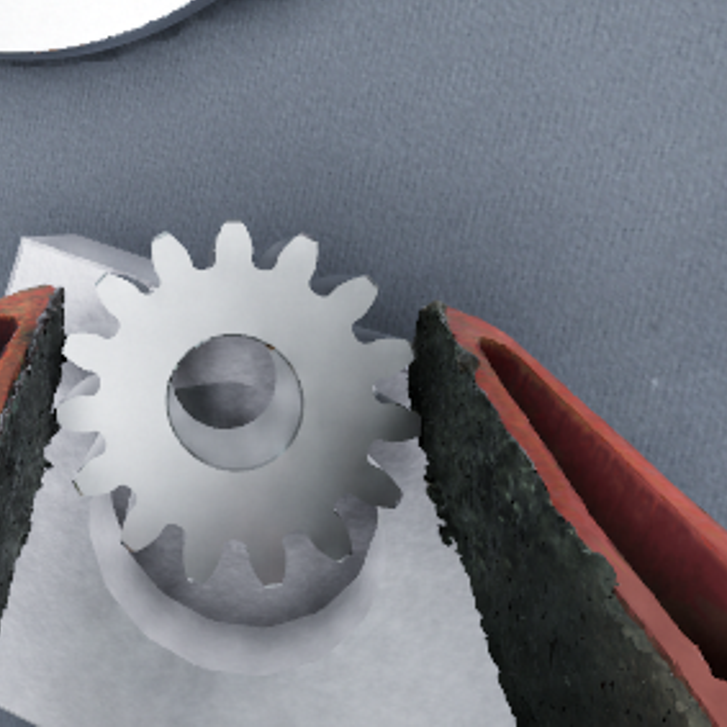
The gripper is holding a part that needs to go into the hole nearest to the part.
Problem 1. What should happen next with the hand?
Swing the part's back end 7 degrees left and 7 degrees farther from the camera, pivoting on its leading end. Move the part 8 mm right and 23 mm farther from the camera. Then slide it straight in.
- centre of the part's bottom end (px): [223, 376]
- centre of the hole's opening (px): [230, 528]
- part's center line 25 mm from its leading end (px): [233, 402]
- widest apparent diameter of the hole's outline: 308 px
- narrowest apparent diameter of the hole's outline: 278 px
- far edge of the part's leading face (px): [178, 514]
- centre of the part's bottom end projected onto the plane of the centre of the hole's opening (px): [227, 369]
